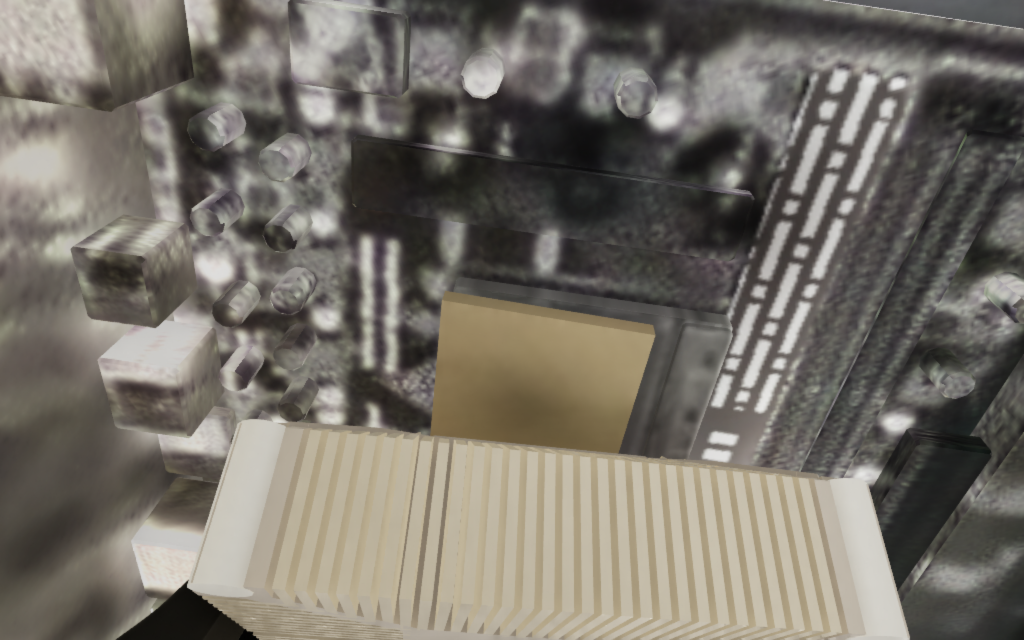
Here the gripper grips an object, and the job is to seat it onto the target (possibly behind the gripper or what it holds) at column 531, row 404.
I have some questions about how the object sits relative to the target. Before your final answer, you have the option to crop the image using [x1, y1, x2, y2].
[270, 90, 820, 640]
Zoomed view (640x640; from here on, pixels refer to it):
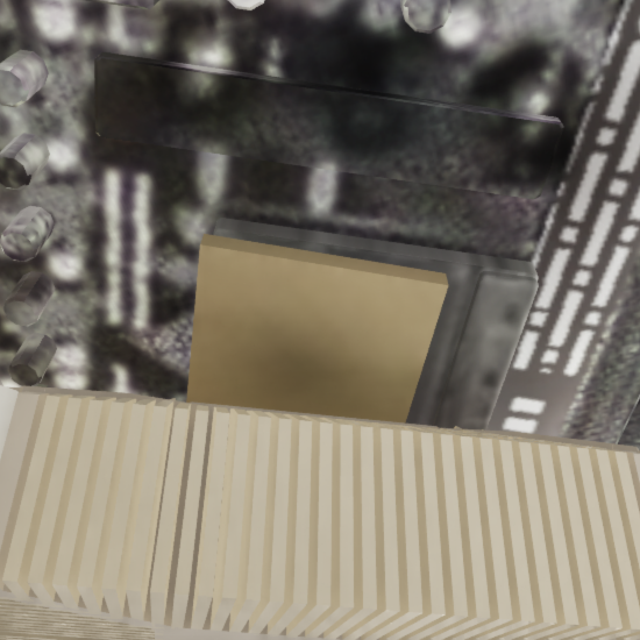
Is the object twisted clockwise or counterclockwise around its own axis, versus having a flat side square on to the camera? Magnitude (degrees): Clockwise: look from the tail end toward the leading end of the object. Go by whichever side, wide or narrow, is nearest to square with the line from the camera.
8° clockwise
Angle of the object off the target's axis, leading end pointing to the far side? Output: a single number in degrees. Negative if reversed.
-25
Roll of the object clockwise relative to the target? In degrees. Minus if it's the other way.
+1
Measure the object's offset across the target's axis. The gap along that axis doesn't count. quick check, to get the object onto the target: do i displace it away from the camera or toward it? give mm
away from the camera, 0.8 mm
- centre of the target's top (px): (304, 365)
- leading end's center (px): (297, 454)
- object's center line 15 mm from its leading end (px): (293, 562)
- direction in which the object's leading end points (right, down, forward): [0.05, -0.83, 0.56]
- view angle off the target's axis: 39°
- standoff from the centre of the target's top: 21.5 mm
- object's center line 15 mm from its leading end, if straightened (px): (291, 539)
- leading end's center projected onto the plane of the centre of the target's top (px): (304, 362)
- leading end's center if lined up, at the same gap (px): (298, 458)
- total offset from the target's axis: 0.8 mm
